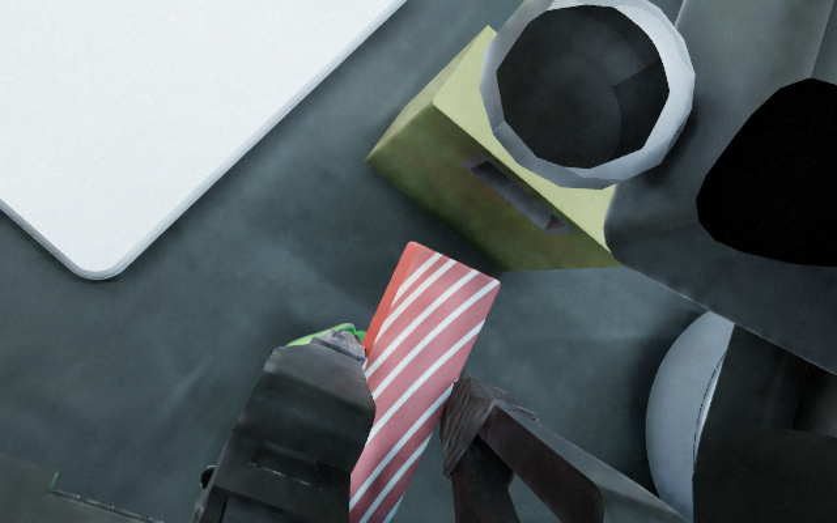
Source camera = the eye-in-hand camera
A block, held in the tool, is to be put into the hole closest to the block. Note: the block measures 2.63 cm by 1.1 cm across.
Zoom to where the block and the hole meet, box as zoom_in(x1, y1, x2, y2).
zoom_in(200, 63, 660, 523)
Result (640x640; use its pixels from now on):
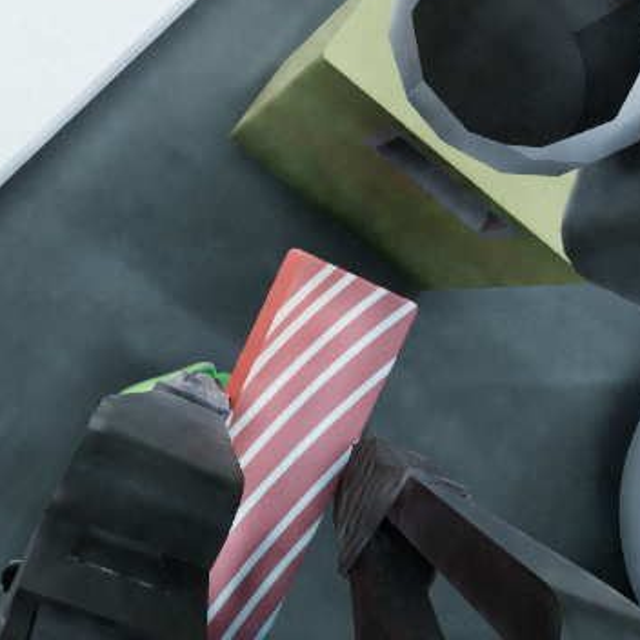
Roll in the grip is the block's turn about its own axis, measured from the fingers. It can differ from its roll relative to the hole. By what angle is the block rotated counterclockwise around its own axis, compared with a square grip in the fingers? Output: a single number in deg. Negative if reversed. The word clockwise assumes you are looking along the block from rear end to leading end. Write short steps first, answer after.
Across its leading end, its midline runs from (297, 248) to (410, 301)
Square in the fingers, that would run from (296, 248) to (412, 302)
So it's rolled about 5° clockwise
Answer: -5
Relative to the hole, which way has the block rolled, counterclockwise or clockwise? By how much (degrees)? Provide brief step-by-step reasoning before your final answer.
Across its leading end, its midline runs from (297, 248) to (410, 301)
Matched to the hole, that would run from (296, 248) to (412, 301)
So it's rolled about 4° clockwise
Answer: clockwise, 4°
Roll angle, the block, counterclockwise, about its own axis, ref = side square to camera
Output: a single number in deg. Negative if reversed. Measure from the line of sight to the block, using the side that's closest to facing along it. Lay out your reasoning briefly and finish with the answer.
Across its leading end, its midline runs from (297, 248) to (410, 301)
Square to the camera, that would run from (294, 247) to (416, 303)
So it's rolled about 21° clockwise
Answer: -21
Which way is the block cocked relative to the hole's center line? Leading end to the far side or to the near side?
near side
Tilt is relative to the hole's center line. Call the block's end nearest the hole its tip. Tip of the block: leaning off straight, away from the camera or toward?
Toward
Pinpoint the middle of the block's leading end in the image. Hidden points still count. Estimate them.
(355, 275)
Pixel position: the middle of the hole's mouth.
(440, 186)
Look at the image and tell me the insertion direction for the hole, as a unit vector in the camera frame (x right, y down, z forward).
[0.56, -0.80, 0.20]
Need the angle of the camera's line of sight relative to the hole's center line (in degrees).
69°
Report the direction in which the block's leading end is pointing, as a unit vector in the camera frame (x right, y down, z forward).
[0.42, -0.91, -0.02]
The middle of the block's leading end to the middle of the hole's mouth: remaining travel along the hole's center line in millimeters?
25.2 mm
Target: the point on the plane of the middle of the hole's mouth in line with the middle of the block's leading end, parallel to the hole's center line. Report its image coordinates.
(423, 175)
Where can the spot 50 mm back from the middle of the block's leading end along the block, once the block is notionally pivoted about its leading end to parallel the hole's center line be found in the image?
(207, 491)
